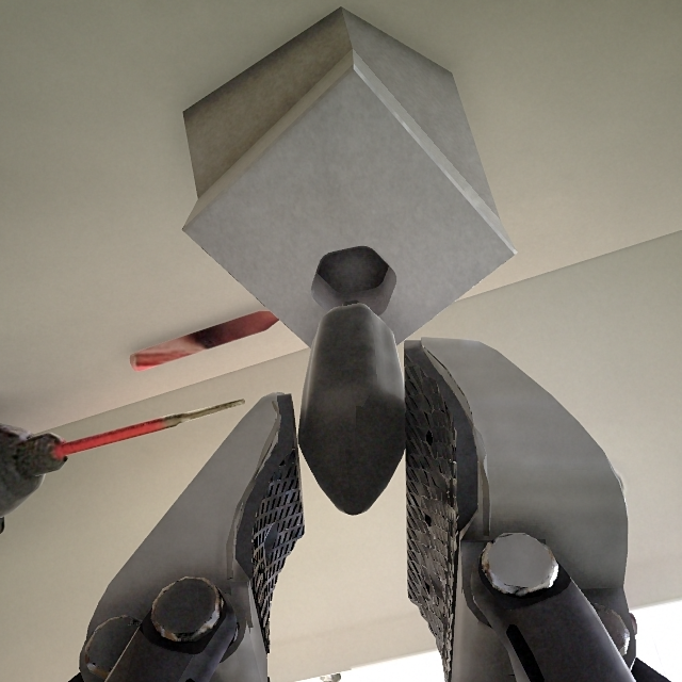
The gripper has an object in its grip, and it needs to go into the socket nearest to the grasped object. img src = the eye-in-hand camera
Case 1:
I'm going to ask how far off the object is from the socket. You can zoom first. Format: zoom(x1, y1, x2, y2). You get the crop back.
zoom(170, 120, 590, 540)
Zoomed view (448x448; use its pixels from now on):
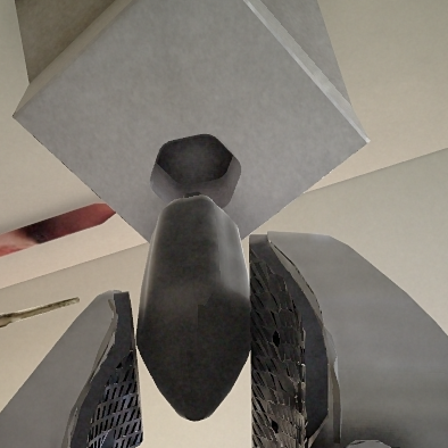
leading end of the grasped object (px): (194, 203)
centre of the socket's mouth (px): (195, 176)
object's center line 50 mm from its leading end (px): (195, 379)
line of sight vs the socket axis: 25 degrees
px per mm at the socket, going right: 4.8
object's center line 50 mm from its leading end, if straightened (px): (197, 356)
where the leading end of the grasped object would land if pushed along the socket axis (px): (193, 189)
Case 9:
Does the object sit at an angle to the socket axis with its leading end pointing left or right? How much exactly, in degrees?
0 degrees
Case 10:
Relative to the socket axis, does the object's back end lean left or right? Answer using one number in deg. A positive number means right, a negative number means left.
0
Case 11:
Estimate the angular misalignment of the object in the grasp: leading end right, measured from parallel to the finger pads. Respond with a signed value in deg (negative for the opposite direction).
+1
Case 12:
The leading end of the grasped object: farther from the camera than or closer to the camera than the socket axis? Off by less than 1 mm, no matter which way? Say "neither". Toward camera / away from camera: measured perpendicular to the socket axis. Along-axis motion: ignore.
farther
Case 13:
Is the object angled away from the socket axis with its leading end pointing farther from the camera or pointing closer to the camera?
closer
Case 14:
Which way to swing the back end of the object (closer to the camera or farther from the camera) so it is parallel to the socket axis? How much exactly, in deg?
closer, 5 degrees
